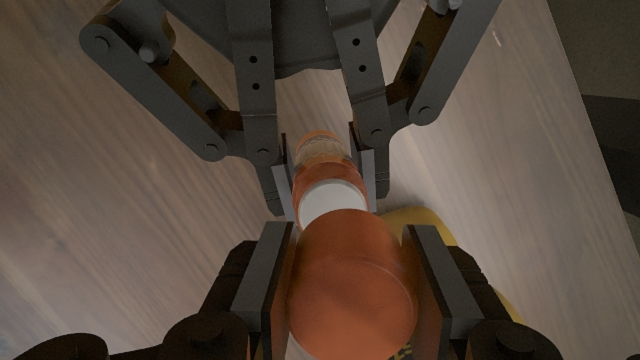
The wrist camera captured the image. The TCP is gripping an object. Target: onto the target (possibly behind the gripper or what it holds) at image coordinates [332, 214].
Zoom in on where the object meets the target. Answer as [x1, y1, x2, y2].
[250, 100, 510, 360]
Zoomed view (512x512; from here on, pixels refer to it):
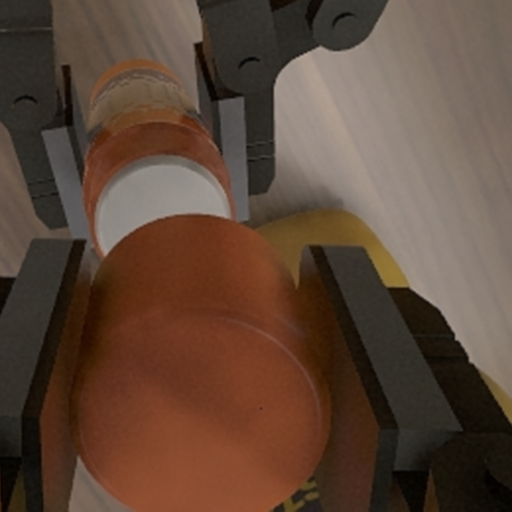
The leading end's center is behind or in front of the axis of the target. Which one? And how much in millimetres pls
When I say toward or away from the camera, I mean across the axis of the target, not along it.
behind, 1.8 mm
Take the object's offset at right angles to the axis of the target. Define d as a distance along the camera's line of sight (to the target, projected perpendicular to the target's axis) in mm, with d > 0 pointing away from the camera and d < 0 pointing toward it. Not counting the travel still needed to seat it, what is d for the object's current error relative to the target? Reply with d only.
1.8
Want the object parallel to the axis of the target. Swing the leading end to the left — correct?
yes
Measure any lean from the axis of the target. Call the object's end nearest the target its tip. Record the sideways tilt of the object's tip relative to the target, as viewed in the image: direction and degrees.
Right, 4°
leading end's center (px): (192,310)
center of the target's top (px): (163,225)
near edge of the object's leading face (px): (173,214)
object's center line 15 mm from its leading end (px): (196,373)
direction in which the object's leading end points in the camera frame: [0.04, -0.29, 0.96]
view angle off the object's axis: 28°
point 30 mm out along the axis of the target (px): (177,304)
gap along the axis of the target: 28.8 mm
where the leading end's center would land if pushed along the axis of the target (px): (175,233)
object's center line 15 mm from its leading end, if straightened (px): (205,369)
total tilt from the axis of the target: 4°
